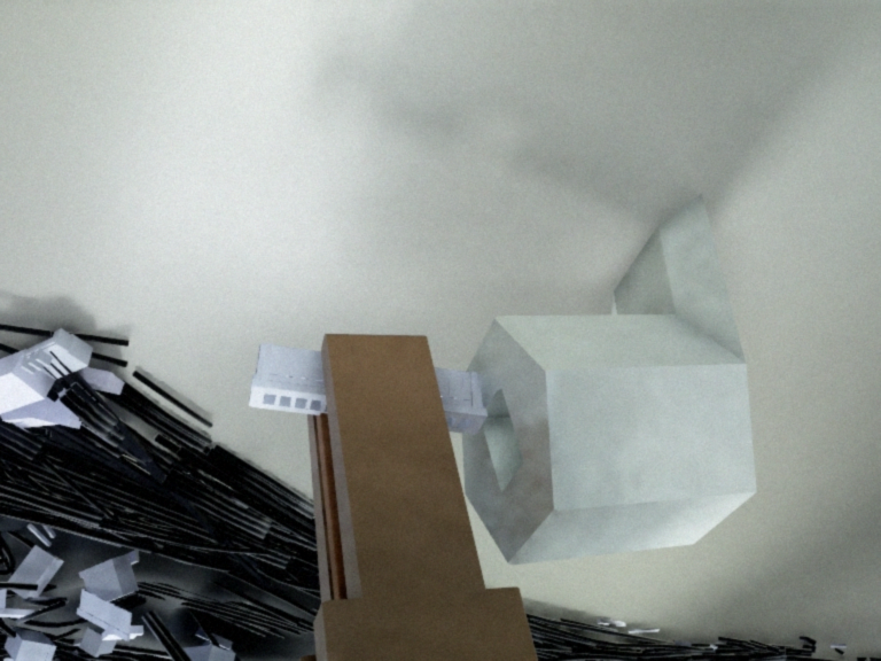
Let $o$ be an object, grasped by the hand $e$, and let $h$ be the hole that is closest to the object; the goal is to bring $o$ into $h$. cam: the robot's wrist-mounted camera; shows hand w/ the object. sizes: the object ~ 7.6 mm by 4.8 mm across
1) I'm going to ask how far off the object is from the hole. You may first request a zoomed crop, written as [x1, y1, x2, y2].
[170, 180, 570, 580]
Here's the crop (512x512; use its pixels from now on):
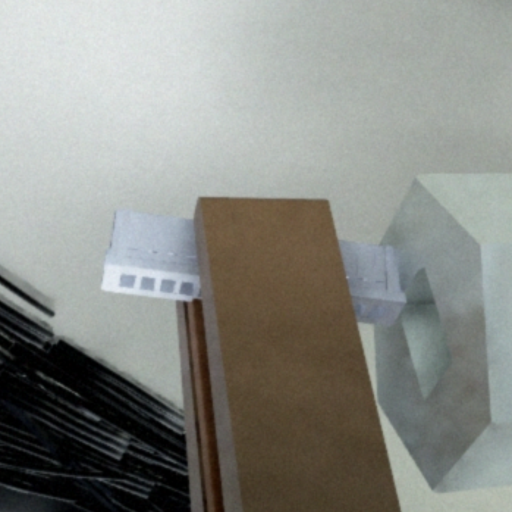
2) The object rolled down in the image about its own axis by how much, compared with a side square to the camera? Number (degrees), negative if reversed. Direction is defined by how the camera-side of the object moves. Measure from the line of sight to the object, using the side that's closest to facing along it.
-35.9
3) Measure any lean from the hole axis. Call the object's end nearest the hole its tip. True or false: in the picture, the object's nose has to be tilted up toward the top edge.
True
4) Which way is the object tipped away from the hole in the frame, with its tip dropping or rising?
dropping
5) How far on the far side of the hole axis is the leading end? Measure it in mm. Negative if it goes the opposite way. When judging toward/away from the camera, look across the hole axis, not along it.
4.9
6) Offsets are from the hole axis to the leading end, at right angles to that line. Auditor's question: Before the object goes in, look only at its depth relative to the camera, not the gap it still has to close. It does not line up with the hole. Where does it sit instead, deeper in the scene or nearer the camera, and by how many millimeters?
Deeper in the scene, 4.9 mm
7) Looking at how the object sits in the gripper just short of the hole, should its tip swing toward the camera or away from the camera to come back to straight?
Its tip should swing 7.3° away from the camera.
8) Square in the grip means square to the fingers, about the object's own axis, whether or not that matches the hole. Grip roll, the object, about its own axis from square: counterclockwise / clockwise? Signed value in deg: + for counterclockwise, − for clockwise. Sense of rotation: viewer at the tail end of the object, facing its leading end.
1.1
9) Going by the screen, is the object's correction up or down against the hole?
The correction is down on the screen.
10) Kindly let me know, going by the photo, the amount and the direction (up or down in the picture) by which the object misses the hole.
Up, 5.0 mm
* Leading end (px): [398, 285]
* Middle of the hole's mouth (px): [423, 331]
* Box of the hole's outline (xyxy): [397, 261, 453, 401]
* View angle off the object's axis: 74.8°
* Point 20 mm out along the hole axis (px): [236, 343]
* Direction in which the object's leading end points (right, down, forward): [0.97, 0.14, 0.21]
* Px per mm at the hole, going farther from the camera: 4.0
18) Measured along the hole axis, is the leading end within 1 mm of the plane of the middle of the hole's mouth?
Yes
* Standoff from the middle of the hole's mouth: 0.5 mm
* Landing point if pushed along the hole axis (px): [402, 285]
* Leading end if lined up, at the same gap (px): [419, 332]
